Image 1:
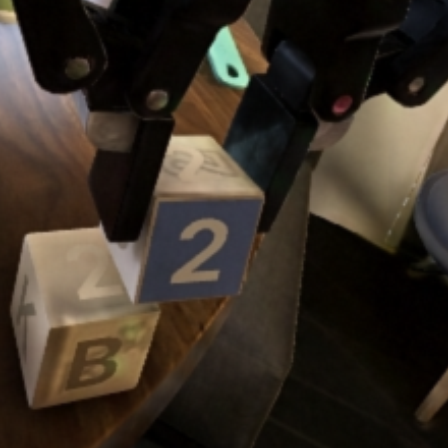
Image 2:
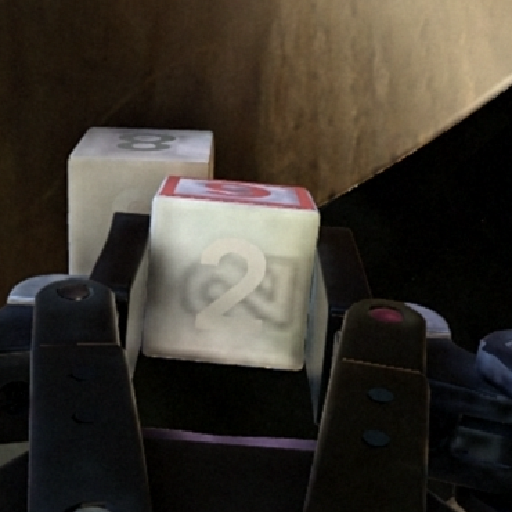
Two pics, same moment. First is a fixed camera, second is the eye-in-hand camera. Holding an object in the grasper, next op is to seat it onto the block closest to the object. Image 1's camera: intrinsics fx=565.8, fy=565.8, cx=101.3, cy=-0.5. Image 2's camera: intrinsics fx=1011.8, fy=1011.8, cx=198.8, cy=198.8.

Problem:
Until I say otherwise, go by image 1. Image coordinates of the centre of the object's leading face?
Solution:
(165, 260)
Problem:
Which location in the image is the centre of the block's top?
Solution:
(90, 269)
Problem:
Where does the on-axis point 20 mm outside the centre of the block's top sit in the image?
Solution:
(105, 209)
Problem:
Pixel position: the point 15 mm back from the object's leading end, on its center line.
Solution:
(176, 211)
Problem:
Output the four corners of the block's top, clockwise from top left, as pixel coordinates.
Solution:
(24, 232), (122, 223), (163, 310), (49, 328)
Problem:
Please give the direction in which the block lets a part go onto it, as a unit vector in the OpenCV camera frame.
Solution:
[-0.20, 0.91, 0.35]
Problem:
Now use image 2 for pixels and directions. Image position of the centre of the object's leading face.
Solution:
(230, 252)
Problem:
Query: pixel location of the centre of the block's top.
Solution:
(137, 227)
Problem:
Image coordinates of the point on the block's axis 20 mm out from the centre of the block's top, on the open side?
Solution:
(126, 259)
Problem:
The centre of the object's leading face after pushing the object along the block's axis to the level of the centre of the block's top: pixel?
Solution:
(230, 245)
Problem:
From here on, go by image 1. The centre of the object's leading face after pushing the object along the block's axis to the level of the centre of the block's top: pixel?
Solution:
(161, 271)
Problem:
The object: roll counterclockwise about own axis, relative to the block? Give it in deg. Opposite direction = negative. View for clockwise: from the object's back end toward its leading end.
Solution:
-4
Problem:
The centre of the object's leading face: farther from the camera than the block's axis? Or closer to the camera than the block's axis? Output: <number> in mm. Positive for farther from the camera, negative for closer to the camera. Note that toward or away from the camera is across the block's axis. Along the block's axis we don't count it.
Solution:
8.0
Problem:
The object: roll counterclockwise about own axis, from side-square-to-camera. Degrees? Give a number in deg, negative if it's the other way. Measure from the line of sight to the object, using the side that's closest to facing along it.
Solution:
31
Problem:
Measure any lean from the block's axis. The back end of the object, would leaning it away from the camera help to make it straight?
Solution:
No
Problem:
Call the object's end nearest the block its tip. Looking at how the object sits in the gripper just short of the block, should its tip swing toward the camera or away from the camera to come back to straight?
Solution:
Its tip should swing 7° away from the camera.
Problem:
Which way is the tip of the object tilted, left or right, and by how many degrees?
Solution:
Right, 4 degrees
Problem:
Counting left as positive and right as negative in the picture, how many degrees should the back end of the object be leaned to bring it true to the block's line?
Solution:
-4°
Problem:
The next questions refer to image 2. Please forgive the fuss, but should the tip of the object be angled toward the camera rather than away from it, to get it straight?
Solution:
Yes
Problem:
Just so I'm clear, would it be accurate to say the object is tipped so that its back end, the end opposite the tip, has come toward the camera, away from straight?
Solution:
Yes
